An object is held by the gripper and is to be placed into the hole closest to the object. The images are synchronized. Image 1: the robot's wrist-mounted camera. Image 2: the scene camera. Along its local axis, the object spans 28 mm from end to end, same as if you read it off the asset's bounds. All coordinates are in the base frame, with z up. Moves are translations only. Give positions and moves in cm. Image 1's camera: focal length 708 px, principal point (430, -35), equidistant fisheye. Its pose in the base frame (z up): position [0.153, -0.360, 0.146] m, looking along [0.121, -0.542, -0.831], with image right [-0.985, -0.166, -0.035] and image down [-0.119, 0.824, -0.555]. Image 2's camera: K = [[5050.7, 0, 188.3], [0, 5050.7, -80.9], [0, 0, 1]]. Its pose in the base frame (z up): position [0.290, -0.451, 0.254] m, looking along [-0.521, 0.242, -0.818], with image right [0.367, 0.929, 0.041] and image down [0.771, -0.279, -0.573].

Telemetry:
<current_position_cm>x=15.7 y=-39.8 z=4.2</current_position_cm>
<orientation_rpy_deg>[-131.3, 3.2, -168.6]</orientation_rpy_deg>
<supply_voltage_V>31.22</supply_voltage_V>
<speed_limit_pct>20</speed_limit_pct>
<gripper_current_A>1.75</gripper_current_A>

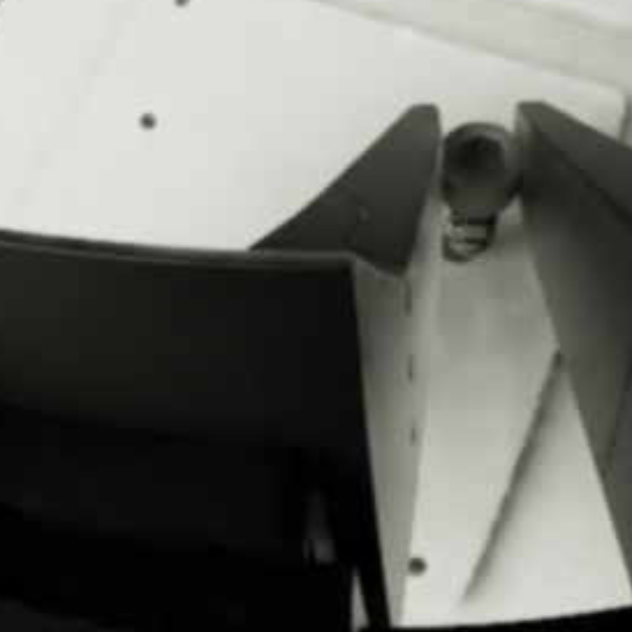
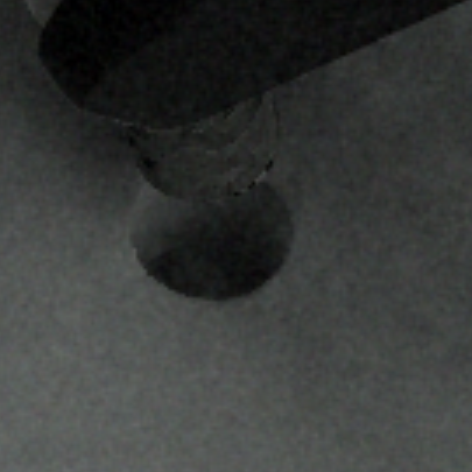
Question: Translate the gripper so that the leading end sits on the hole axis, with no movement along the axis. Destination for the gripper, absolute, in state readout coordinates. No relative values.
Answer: x=15.9 y=-39.8 z=4.2
